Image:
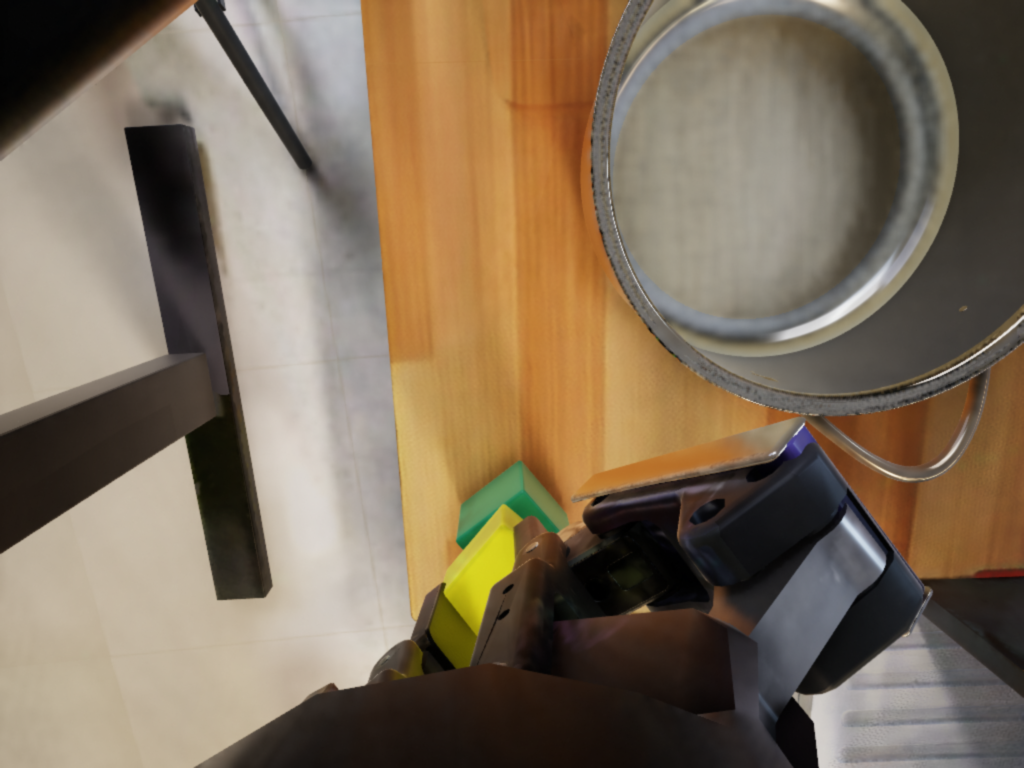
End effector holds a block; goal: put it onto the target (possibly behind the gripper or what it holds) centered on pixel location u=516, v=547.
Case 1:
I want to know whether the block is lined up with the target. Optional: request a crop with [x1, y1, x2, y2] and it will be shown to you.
[410, 420, 640, 650]
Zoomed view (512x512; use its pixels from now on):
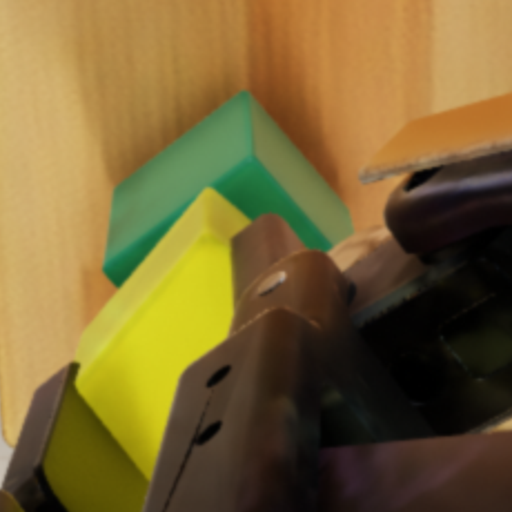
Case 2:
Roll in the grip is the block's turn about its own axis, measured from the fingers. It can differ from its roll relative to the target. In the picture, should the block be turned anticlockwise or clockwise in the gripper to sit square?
clockwise
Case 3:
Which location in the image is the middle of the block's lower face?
[219, 323]
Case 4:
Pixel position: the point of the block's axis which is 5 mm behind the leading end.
[219, 333]
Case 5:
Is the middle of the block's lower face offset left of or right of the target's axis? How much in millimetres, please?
left, 2.8 mm
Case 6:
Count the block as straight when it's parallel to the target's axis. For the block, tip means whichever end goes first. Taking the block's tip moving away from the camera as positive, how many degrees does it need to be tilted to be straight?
-12.6°
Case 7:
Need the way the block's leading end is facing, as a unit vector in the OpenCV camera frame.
[0.00, -0.01, 1.00]
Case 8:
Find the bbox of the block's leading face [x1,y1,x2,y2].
[79, 182, 360, 462]
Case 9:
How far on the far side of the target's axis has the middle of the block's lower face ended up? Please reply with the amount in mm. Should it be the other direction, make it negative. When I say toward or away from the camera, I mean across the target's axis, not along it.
3.8
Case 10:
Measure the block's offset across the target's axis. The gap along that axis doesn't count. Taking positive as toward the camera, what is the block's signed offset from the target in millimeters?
-3.8 mm
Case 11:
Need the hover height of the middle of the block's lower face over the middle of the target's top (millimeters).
4.4 mm
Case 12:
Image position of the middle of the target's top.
[236, 283]
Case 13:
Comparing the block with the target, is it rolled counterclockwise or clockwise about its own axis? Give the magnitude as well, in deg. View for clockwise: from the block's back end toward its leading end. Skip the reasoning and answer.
counterclockwise, 10.8°
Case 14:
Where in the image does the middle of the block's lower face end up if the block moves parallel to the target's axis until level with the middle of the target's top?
[219, 307]
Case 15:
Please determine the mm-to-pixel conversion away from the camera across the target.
6.1
